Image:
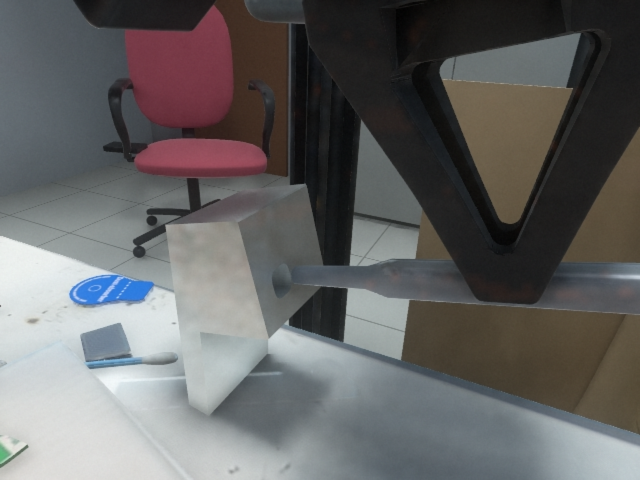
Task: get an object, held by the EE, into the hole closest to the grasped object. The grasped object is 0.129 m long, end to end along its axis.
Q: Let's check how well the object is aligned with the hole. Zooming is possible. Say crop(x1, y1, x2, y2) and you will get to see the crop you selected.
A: crop(250, 200, 390, 340)
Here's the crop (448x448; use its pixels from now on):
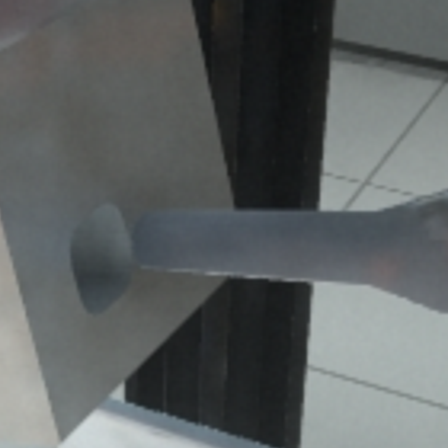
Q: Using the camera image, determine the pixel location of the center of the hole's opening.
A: x=102, y=258
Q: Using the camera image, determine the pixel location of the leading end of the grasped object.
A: x=141, y=238
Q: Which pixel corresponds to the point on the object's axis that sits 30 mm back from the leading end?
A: x=413, y=250
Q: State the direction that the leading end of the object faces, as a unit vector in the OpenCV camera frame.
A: [-0.88, 0.00, 0.47]
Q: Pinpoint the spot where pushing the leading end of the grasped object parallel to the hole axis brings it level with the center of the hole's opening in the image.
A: x=132, y=238
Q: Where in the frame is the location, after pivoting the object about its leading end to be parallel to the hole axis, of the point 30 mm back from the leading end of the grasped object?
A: x=410, y=245
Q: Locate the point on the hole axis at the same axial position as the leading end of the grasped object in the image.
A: x=111, y=259
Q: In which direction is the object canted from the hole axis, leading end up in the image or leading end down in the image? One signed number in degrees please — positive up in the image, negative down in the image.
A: 1
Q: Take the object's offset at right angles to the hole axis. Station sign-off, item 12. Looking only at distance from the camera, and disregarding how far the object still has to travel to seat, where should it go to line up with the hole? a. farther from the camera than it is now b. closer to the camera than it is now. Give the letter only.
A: b
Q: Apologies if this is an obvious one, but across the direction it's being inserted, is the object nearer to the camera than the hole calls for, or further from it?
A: further
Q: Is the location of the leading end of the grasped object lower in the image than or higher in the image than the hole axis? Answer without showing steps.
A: higher
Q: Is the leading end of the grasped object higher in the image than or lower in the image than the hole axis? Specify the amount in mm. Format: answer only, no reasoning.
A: higher, 2.2 mm
